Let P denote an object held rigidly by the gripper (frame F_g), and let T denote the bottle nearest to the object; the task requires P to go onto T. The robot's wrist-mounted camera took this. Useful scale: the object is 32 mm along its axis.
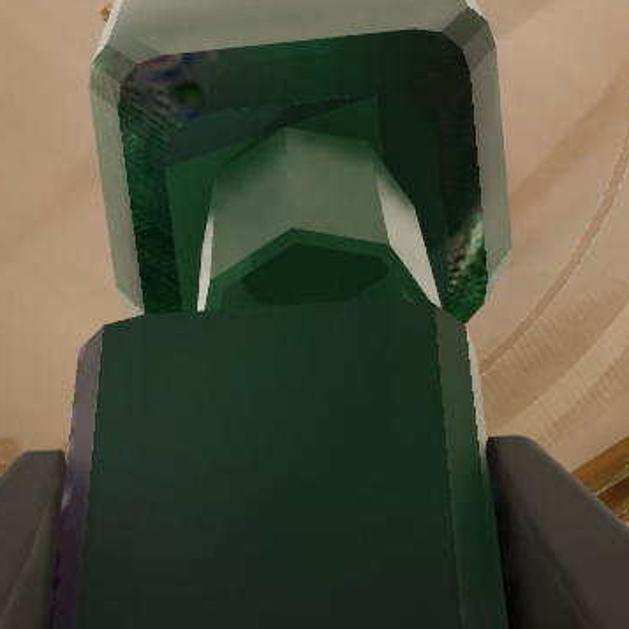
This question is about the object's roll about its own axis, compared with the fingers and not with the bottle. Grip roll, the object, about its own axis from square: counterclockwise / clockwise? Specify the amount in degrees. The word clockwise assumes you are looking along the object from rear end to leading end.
Counterclockwise, 4°
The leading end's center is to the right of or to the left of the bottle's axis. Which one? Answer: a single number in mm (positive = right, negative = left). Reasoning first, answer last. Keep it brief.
Leading end at (284, 455), bottle at (318, 346)
Gap along the axis ≈ 26.4 mm
Pushed straight on, it lands at (278, 309)
Its miss has a component of 37.5 px left
Scale that way ≈ 10.74 px/mm
Offset = 37.5 / 10.74 = 3.5 mm
Final answer: -3.5
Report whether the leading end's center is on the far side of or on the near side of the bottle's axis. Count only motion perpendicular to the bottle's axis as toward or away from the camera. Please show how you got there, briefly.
Leading end at (284, 455), bottle at (318, 346)
Gap along the axis ≈ 26.4 mm
Pushed straight on, it lands at (278, 309)
Its miss has a component of 38.8 px to the near side
Scale that way ≈ 9.98 px/mm
Offset = 38.8 / 9.98 = 3.9 mm
Final answer: Near side
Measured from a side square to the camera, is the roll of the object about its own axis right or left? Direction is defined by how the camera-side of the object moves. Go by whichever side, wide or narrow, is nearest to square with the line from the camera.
Left
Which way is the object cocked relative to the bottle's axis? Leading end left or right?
Right
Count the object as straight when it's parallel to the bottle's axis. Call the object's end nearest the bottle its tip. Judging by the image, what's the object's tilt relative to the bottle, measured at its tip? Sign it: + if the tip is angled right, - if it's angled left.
2°
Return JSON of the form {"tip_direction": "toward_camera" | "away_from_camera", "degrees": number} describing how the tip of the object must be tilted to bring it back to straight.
{"tip_direction": "away_from_camera", "degrees": 14}
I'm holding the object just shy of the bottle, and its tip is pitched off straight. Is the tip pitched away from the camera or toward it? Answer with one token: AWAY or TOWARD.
TOWARD
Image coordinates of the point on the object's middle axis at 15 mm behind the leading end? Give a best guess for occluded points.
(285, 613)
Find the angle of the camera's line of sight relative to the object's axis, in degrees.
44°
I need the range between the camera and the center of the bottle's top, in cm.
15.5 cm
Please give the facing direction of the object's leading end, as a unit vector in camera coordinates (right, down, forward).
[0.02, -0.44, 0.90]
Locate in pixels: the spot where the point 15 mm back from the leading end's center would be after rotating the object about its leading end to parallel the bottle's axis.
(288, 569)
